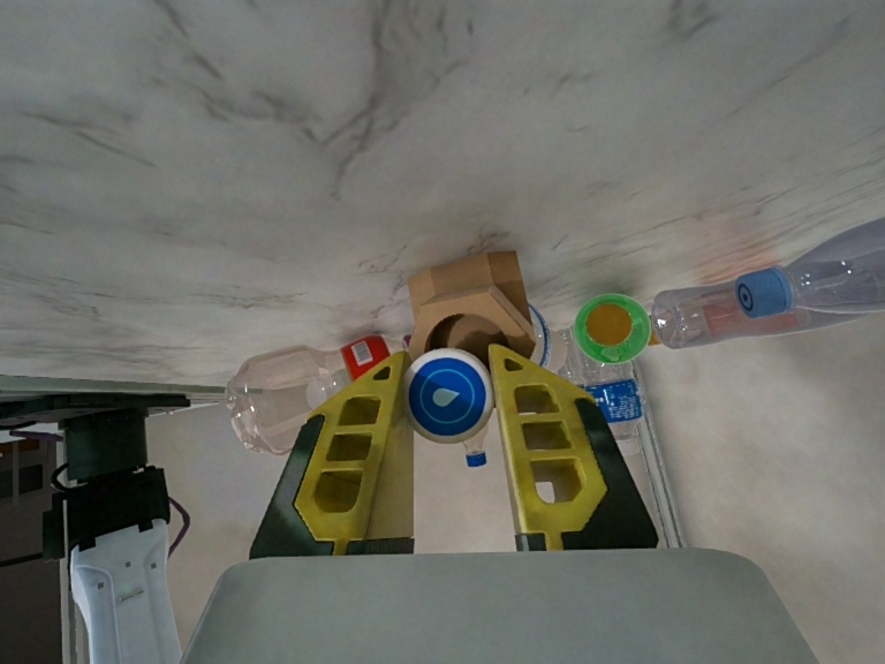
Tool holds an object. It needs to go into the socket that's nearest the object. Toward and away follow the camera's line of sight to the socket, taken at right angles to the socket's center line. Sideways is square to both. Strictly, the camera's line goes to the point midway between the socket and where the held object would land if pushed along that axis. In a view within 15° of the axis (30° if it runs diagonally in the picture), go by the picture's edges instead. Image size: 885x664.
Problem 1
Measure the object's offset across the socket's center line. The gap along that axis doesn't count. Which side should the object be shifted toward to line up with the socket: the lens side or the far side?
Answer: the lens side
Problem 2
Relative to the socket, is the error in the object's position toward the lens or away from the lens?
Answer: Away from the lens
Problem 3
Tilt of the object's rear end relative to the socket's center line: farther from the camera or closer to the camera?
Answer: closer
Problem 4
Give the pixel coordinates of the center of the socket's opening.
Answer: (466, 356)
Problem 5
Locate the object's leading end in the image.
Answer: (449, 392)
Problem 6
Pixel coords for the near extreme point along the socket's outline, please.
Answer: (484, 316)
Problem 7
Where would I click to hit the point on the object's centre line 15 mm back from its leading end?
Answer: (446, 396)
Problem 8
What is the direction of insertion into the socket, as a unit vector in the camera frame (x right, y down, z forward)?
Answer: [0.19, -0.23, 0.95]
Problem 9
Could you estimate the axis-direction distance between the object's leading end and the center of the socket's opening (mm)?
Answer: 10 mm
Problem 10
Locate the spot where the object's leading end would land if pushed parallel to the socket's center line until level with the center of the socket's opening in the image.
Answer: (454, 381)
